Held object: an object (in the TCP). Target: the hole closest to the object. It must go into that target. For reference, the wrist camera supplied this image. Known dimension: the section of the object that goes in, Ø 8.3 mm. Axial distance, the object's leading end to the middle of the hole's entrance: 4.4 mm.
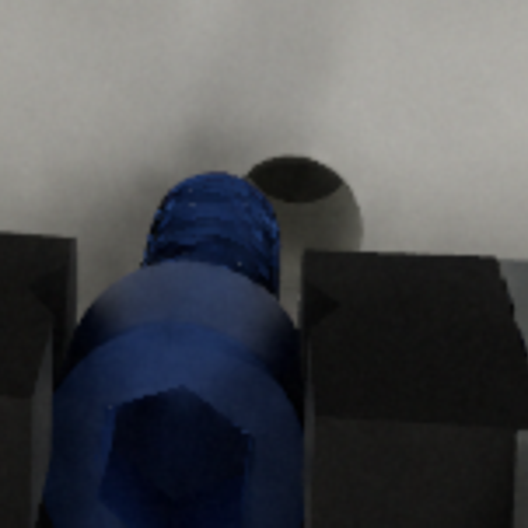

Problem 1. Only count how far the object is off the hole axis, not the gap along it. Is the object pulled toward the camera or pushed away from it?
pulled
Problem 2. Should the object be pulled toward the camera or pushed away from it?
pushed
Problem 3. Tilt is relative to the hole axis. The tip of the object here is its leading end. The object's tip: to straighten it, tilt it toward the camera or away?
Toward, by 4°.
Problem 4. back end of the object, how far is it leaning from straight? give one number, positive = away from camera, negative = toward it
-4°
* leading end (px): [216, 234]
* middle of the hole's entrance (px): [292, 225]
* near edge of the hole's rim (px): [299, 158]
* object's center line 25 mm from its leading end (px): [179, 429]
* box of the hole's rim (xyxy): [225, 158, 359, 293]
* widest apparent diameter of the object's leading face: 135 px
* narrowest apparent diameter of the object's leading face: 126 px
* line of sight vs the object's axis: 20°
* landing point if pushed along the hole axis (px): [220, 205]
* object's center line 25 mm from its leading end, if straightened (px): [179, 464]
